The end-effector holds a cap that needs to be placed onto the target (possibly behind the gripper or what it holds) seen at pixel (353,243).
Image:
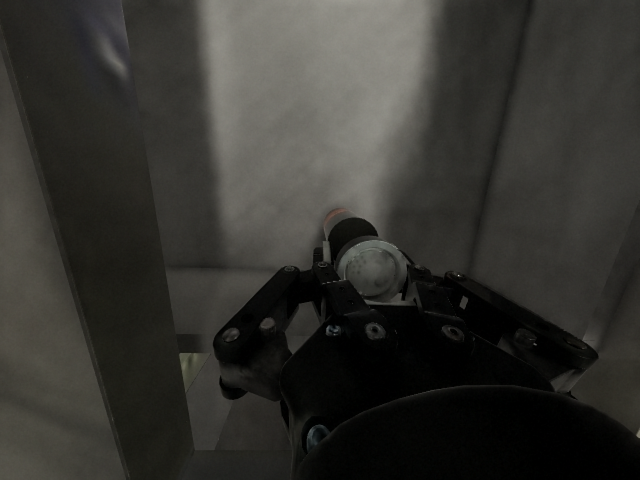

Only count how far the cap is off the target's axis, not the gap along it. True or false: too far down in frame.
True

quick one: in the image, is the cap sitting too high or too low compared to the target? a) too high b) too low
b

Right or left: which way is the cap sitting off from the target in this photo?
right
